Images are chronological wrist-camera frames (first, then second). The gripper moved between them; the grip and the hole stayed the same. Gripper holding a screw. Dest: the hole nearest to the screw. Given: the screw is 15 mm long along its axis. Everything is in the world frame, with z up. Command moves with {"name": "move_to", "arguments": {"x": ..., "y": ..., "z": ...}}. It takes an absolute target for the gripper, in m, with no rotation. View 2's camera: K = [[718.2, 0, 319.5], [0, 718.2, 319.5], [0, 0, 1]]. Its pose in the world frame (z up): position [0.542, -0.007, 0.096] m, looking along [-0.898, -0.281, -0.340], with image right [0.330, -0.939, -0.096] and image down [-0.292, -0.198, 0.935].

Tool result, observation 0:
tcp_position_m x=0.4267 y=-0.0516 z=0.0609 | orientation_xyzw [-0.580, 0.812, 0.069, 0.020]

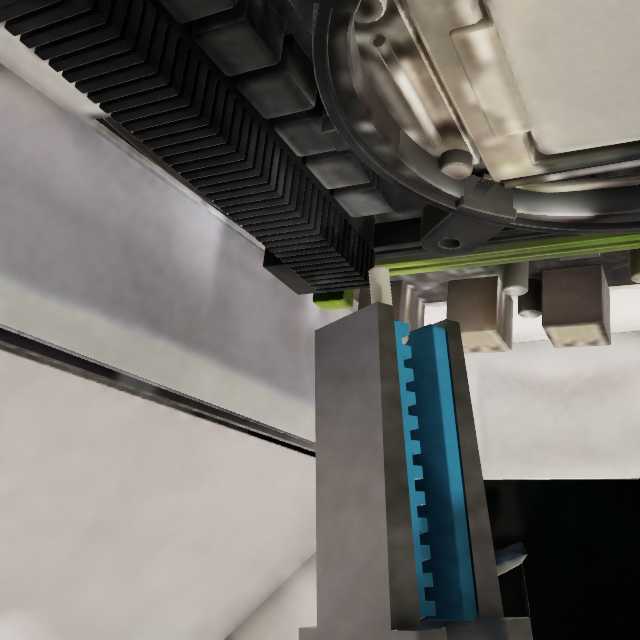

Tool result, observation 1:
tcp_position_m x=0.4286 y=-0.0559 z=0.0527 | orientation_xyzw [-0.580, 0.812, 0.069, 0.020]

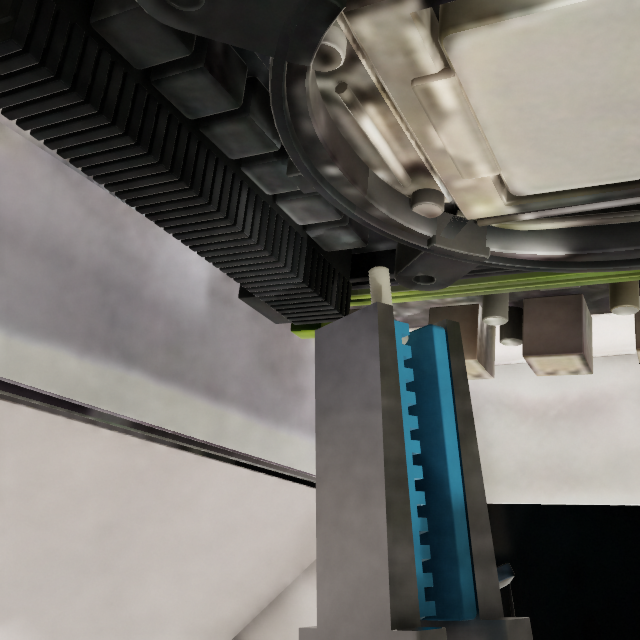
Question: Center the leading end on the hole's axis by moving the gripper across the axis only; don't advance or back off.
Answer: {"name": "move_to", "arguments": {"x": 0.4247, "y": -0.0674, "z": 0.0527}}

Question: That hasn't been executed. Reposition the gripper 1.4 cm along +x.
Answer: {"name": "move_to", "arguments": {"x": 0.4426, "y": -0.0559, "z": 0.0527}}

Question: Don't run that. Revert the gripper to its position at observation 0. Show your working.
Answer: Now at x=0.4286 y=-0.0559 z=0.0527
Move by x=-0.0019 y=0.0043 z=0.0082
x: 0.4286 - 0.0019 = 0.4267
y: -0.0559 + 0.0043 = -0.0516
z: 0.0527 + 0.0082 = 0.0609
So: {"name": "move_to", "arguments": {"x": 0.4267, "y": -0.0516, "z": 0.0609}}
